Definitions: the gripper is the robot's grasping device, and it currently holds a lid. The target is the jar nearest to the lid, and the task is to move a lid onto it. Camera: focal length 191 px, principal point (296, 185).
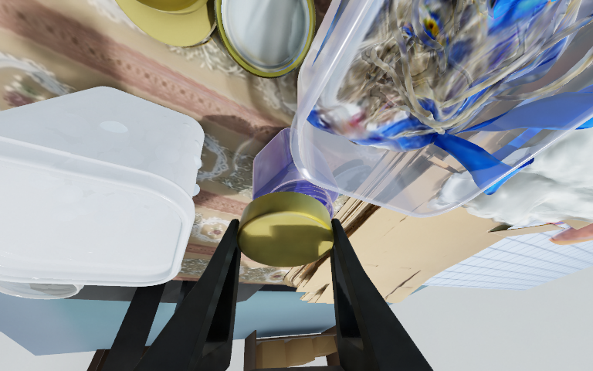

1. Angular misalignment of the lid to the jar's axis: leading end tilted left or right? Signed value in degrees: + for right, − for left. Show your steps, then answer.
Leading end at (286, 223)
10 mm back along its center line: (285, 236)
If it were straight, that would be at (287, 236)
The difference has a component of 1.9 px left
At about 1.65 px/mm, that's 1.9 / 1.65 = 1.2 mm
Its tail end leans asin(1.2 / 10) = 7° that way, so its leading end points right
Final answer: +7
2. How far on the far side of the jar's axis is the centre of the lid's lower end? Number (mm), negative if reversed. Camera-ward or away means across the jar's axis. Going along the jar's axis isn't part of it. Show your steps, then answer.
Leading end at (286, 223), jar at (301, 218)
Gap along the axis ≈ 16.5 mm
Pushed straight on, it lands at (283, 204)
Its miss has a component of 16.9 px to the near side
Scale that way ≈ 0.86 px/mm
Offset = 16.9 / 0.86 = 19.7 mm
Final answer: -19.7
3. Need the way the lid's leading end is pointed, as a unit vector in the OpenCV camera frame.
[-0.03, -0.65, 0.76]
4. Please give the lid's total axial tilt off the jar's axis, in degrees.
7°
